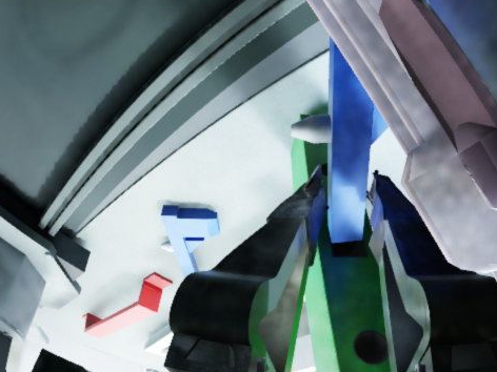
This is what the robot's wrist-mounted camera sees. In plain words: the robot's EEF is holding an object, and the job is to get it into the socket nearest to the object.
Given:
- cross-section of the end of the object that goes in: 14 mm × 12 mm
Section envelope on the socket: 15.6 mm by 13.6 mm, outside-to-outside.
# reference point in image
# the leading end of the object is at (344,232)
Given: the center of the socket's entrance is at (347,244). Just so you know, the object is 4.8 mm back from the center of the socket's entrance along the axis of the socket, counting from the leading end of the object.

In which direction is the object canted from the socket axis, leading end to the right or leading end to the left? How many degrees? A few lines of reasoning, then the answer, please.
Leading end at (344,232)
50 mm back along its center line: (348,137)
If it were straight, that would be at (382,147)
The difference has a component of 35.4 px to the left
At about 2.74 px/mm, that's 35.4 / 2.74 = 12.9 mm
Its tail end leans asin(12.9 / 50) = 15° that way, so its leading end points to the right
Final answer: Right, 15°

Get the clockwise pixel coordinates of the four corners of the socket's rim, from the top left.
(329,232), (360,233), (366,256), (333,256)

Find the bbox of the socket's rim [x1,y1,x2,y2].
[329, 232, 366, 256]

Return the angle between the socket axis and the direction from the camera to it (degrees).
40°

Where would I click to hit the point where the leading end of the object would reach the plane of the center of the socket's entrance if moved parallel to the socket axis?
(342,238)
